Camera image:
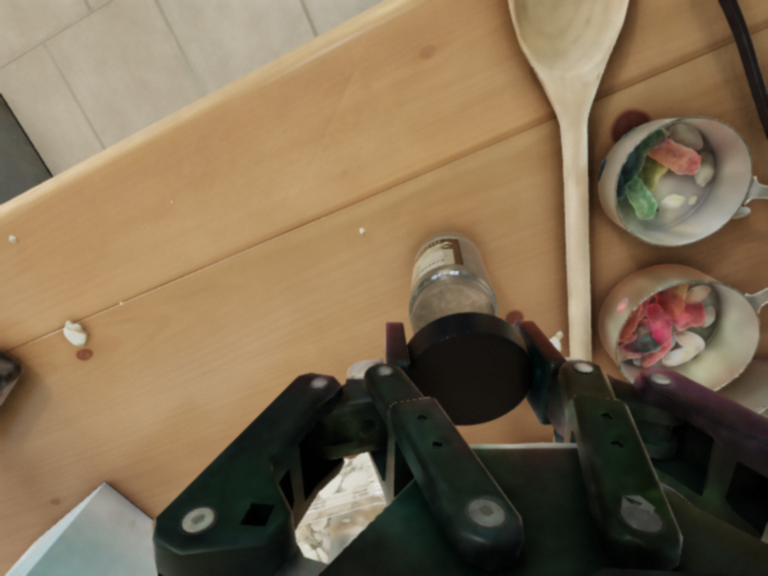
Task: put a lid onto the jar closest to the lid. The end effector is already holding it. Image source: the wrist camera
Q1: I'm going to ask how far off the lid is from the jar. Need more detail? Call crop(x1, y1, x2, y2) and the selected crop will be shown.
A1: crop(320, 210, 580, 470)
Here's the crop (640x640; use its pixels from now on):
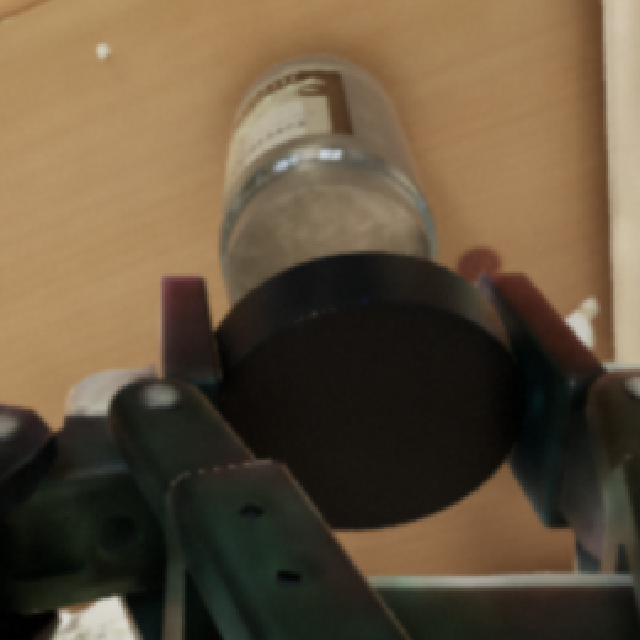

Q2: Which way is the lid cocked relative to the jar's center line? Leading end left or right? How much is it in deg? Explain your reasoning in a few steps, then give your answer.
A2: Leading end at (353, 372)
10 mm back along its center line: (364, 422)
If it were straight, that would be at (358, 409)
The difference has a component of 4.9 px right
At about 7.51 px/mm, that's 4.9 / 7.51 = 0.7 mm
Its back end leans asin(0.7 / 10) = 4° that way, so its leading end points left
=> 4 degrees left

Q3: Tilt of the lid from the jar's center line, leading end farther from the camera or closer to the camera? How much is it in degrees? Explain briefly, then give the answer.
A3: Leading end at (353, 372)
10 mm back along its center line: (364, 422)
If it were straight, that would be at (358, 409)
The difference has a component of 15.1 px farther from the camera
At about 6.44 px/mm, that's 15.1 / 6.44 = 2.3 mm
Its back end leans asin(2.3 / 10) = 13° that way, so its leading end points closer to the camera
=> 13 degrees closer
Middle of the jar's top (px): (330, 282)
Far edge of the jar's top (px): (341, 375)
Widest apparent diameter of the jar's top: 212 px
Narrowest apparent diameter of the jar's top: 190 px
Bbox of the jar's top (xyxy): [226, 184, 437, 374]
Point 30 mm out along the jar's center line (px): (340, 370)
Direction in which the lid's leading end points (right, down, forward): [0.00, -0.55, 0.84]
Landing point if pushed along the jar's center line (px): (341, 279)
